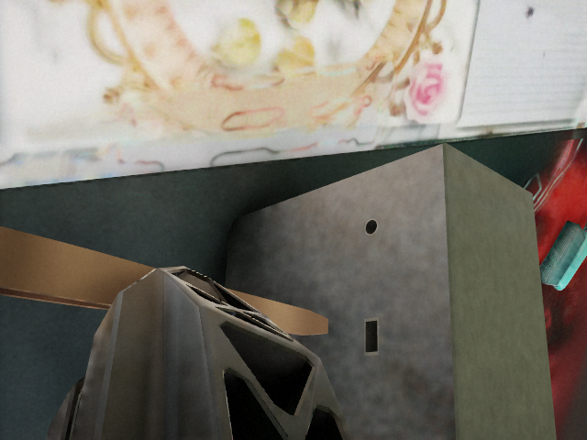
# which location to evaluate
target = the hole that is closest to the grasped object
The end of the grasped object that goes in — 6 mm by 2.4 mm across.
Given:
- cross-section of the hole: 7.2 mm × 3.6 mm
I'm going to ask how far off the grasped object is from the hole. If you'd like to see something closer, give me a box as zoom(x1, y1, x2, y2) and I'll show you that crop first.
zoom(260, 250, 410, 400)
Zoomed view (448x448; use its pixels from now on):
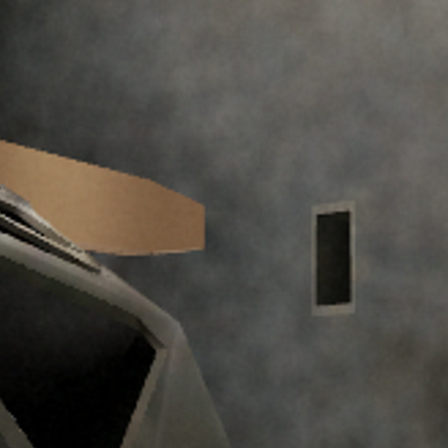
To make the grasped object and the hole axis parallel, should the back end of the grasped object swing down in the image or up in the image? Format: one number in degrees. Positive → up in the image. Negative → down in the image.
0
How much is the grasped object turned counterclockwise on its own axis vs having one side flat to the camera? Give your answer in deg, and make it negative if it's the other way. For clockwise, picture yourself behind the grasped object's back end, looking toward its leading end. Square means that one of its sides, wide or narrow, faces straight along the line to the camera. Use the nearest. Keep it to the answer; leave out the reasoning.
15
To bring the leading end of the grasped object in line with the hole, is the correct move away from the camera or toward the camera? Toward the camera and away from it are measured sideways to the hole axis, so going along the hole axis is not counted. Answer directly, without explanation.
Toward
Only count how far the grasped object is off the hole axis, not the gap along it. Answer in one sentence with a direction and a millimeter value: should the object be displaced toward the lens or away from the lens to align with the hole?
It should be displaced 2.9 mm toward the lens.
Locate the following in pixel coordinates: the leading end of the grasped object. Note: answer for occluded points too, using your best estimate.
(192, 228)
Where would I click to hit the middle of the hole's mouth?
(333, 258)
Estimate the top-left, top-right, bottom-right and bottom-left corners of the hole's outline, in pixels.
(315, 214), (350, 210), (351, 303), (315, 306)
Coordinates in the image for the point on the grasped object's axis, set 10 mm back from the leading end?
(93, 209)
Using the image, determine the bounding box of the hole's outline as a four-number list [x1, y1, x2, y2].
[315, 210, 351, 306]
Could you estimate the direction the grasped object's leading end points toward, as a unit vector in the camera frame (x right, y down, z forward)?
[0.75, 0.25, 0.62]
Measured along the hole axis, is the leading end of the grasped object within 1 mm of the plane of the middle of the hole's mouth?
No
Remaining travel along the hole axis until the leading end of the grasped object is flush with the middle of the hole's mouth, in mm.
12.9 mm
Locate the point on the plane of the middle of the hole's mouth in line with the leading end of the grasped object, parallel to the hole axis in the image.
(306, 252)
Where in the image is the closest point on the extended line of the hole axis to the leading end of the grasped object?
(219, 234)
